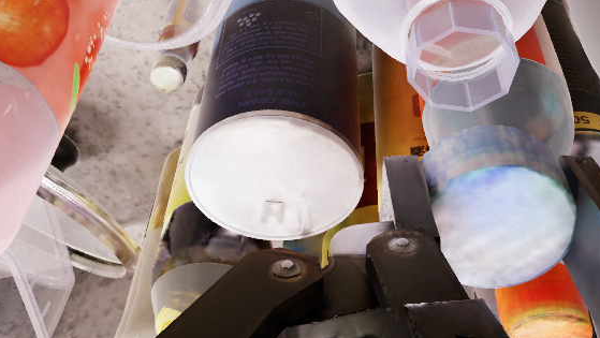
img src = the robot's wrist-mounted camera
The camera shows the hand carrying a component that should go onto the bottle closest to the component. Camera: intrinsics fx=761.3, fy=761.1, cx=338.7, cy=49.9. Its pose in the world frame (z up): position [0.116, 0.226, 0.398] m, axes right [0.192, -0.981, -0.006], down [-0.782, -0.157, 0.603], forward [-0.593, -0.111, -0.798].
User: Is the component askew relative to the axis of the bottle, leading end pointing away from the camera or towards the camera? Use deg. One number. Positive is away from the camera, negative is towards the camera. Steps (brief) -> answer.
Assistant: Leading end at (485, 187)
10 mm back along its center line: (493, 217)
If it were straight, that would be at (492, 223)
The difference has a component of 5.3 px towards the camera
At about 3.17 px/mm, that's 5.3 / 3.17 = 1.7 mm
Its rear end leans asin(1.7 / 10) = 10° that way, so its leading end points away from the camera
Answer: 10
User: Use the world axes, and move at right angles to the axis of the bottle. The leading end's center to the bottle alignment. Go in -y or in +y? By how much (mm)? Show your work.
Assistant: Move right ≈ 0.2 mm, along [0.43, -0.90, 0.00]
Move away from the camera ≈ -6.2 mm, along [-0.90, -0.43, 0.00]
y: 0.2 × -0.9 + -6.2 × -0.43 = 2.5 mm
Answer: +y, 2.5 mm
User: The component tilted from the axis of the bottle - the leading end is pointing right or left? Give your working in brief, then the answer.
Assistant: Leading end at (485, 187)
10 mm back along its center line: (493, 217)
If it were straight, that would be at (492, 223)
The difference has a component of 2.3 px right
At about 4.9 px/mm, that's 2.3 / 4.9 = 0.5 mm
Its rear end leans asin(0.5 / 10) = 3° that way, so its leading end points left
Answer: left
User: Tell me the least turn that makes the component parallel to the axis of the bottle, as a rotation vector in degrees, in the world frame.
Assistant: [2, -10, 0]
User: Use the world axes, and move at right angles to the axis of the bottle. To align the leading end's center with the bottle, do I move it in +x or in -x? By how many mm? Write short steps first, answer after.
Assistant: Move right ≈ 0.2 mm, along [0.43, -0.90, 0.00]
Move away from the camera ≈ -6.2 mm, along [-0.90, -0.43, 0.00]
x: 0.2 × 0.43 + -6.2 × -0.9 = 5.7 mm
Answer: +x, 5.7 mm
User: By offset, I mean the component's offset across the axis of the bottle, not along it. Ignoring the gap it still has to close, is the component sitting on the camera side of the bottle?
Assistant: No
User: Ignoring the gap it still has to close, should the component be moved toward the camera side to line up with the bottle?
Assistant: Yes
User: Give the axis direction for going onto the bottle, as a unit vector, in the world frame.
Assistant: [0.00, 0.00, -1.00]
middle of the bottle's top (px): (463, 70)
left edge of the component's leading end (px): (410, 202)
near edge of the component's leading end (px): (472, 125)
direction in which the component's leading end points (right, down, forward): [0.00, -0.46, 0.89]
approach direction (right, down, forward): [0.01, -0.60, 0.80]
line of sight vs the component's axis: 39°
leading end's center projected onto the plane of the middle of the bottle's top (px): (466, 89)
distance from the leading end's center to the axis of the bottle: 6.2 mm
